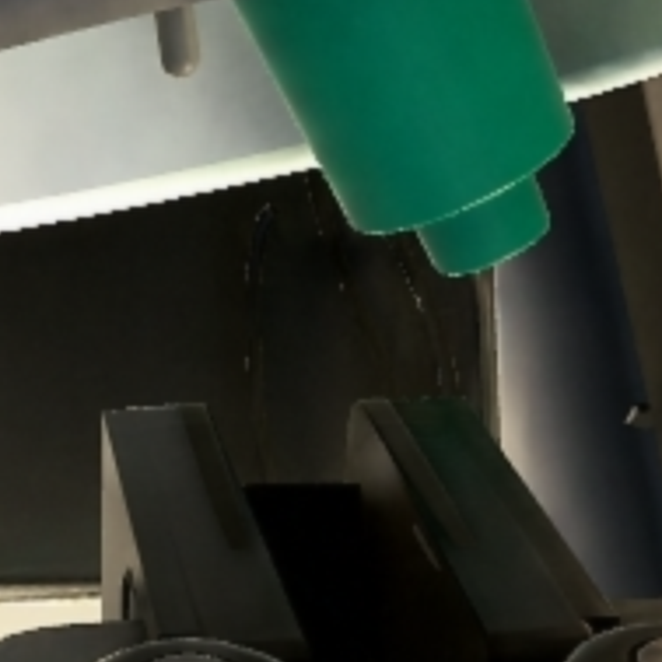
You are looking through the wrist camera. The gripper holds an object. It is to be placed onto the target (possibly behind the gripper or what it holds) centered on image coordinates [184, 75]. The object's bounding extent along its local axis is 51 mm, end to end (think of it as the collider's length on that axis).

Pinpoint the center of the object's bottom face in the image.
(276, 484)
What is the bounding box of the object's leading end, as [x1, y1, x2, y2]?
[182, 480, 371, 488]
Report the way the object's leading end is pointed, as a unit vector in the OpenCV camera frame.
[-0.04, -1.00, -0.05]
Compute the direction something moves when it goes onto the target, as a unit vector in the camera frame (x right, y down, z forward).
[-0.21, -0.98, -0.02]
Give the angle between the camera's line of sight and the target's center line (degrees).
82
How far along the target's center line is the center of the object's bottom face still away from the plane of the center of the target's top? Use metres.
0.0273 m
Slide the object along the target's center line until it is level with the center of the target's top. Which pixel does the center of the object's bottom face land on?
(190, 79)
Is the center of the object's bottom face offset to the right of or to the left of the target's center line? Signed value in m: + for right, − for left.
+0.0003
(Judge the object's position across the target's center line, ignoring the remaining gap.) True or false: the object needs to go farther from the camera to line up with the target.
False
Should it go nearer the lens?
Yes
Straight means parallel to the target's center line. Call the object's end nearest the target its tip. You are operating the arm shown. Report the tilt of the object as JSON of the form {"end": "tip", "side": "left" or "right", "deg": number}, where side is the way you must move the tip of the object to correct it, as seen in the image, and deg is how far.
{"end": "tip", "side": "left", "deg": 10}
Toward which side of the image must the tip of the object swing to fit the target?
Left
